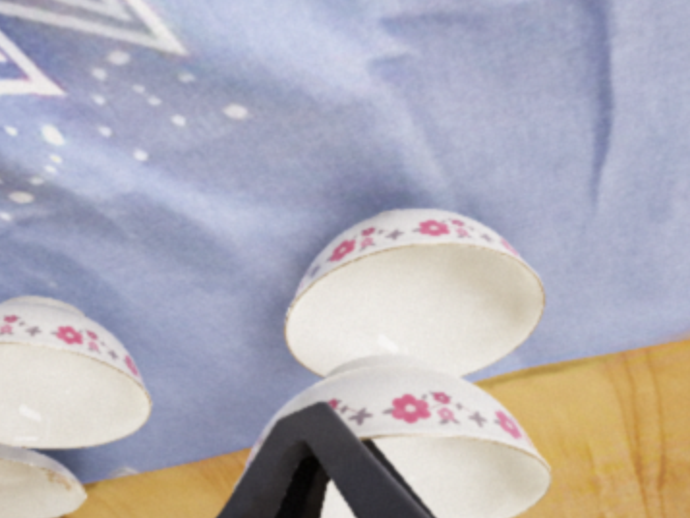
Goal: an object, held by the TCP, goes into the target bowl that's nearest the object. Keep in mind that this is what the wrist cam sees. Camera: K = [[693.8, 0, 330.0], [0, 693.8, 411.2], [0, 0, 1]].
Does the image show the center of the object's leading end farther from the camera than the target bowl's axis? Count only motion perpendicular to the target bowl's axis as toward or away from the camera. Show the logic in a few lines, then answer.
Leading end at (381, 385), target bowl at (413, 327)
Gap along the axis ≈ 30.1 mm
Pushed straight in, it lands at (372, 306)
Its miss has a component of 26.8 px closer to the camera
Scale that way ≈ 1.6 px/mm
Offset = 26.8 / 1.6 = 16.8 mm
So: No
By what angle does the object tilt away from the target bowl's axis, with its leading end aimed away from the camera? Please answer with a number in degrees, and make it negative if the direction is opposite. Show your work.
If it were straight, the object would be seen about 62° from end-on
It's seen about 62° from end-on
Its back end leans 62 - 62 = 0°
So: 0
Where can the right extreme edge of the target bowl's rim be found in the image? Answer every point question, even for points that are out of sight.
(540, 309)
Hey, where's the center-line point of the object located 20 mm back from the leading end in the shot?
(386, 443)
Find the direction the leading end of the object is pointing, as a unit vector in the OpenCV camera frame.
[-0.03, -0.89, 0.45]
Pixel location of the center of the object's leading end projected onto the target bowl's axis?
(424, 403)
